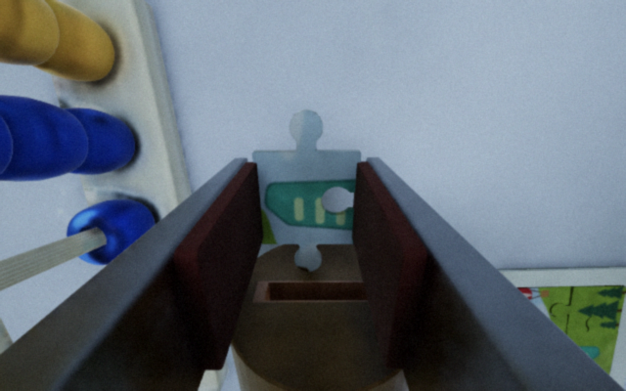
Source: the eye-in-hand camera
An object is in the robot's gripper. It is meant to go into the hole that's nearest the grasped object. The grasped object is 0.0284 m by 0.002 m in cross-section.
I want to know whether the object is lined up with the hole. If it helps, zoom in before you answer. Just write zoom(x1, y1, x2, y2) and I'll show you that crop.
zoom(200, 30, 520, 350)
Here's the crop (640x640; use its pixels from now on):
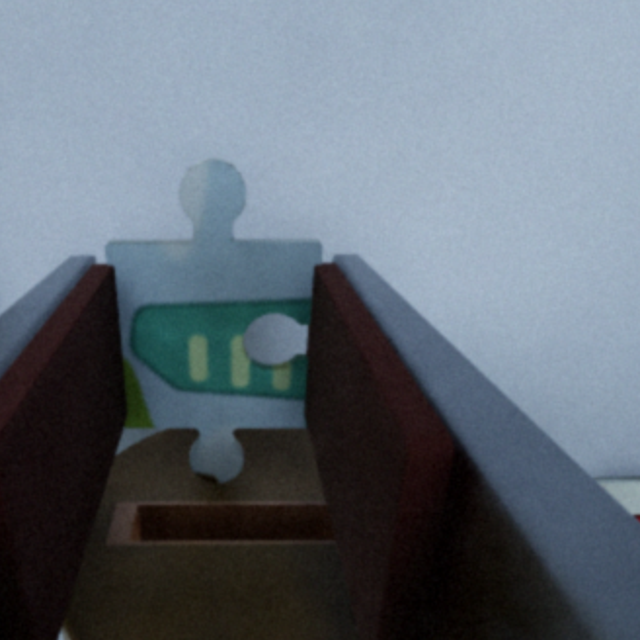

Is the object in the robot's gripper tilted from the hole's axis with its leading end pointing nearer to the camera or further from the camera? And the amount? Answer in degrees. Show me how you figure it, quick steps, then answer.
If it were straight, the object would be seen about 49° from end-on
It's seen about 51° from end-on
Its tail end leans 51 - 49 = 2° further from the camera, so its leading end points nearer to the camera
Answer: 2 degrees nearer

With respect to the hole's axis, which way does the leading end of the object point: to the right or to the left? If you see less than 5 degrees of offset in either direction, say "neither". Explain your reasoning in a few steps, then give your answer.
Leading end at (217, 479)
30 mm back along its center line: (214, 303)
If it were straight, that would be at (212, 306)
The difference has a component of 2.2 px to the right
At about 7.29 px/mm, that's 2.2 / 7.29 = 0.3 mm
Its tail end leans asin(0.3 / 30) = 1° that way, so its leading end points to the left
Answer: neither

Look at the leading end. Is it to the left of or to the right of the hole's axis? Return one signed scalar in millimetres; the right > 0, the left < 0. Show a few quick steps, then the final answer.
Leading end at (217, 479), hole at (246, 522)
Gap along the axis ≈ 0.6 mm
Pushed straight in, it lands at (217, 482)
Its miss has a component of 29.2 px to the left
Scale that way ≈ 6.51 px/mm
Offset = 29.2 / 6.51 = 4.5 mm
Answer: -4.5

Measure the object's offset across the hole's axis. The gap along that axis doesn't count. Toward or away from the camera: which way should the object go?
Toward the camera

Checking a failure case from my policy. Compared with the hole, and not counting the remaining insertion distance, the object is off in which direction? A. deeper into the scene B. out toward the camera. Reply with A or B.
A

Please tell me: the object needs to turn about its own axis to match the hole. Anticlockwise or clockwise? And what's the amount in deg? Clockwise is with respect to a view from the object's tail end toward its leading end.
0 degrees

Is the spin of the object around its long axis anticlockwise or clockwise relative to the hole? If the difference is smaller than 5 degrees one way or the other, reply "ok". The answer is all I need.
ok
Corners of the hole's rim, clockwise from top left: (137, 505), (356, 504), (366, 540), (129, 541)
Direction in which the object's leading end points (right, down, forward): [0.00, 0.92, 0.40]
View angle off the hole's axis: 45 degrees
